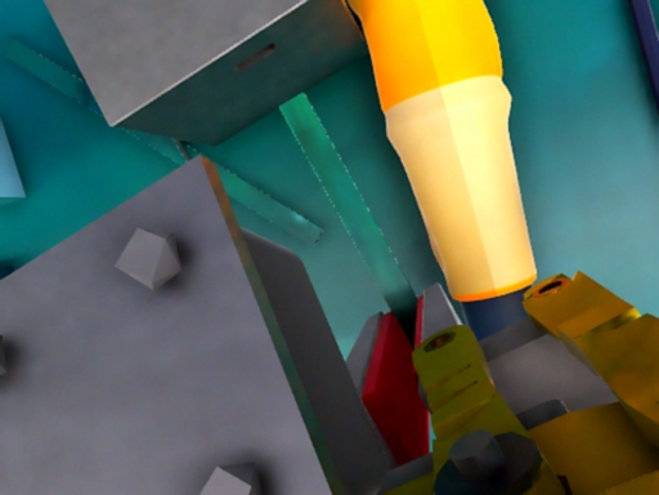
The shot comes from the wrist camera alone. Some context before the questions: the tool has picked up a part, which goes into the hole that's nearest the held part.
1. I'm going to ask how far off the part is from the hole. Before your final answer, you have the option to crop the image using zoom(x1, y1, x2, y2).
zoom(140, 0, 380, 240)
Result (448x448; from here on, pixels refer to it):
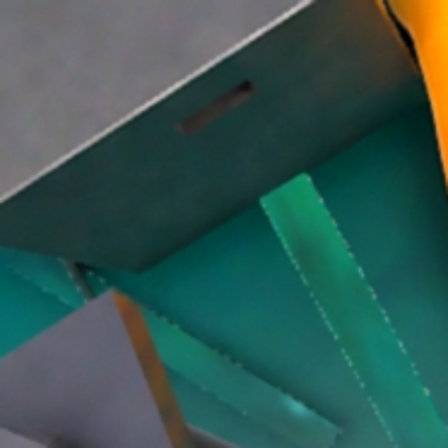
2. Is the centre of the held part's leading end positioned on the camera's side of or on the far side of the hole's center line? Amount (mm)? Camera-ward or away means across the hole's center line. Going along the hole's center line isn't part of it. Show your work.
Leading end at (283, 186), hole at (216, 108)
Gap along the axis ≈ 15.7 mm
Pushed straight in, it lands at (233, 93)
Its miss has a component of 5.0 px towards the camera
Scale that way ≈ 2.37 px/mm
Offset = 5.0 / 2.37 = 2.1 mm
So: Camera's side, 2.1 mm
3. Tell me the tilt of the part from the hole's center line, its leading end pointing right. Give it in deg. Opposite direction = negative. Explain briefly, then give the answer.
Leading end at (283, 186)
30 mm back along its center line: (380, 362)
If it were straight, that would be at (377, 363)
The difference has a component of 2.7 px right
At about 6.75 px/mm, that's 2.7 / 6.75 = 0.4 mm
Its back end leans asin(0.4 / 30) = 1° that way, so its leading end points left
So: -1
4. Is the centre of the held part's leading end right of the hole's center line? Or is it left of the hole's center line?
Right
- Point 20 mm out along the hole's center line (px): (278, 225)
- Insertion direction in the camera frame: [-0.47, -0.88, 0.02]
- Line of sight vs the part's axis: 75°
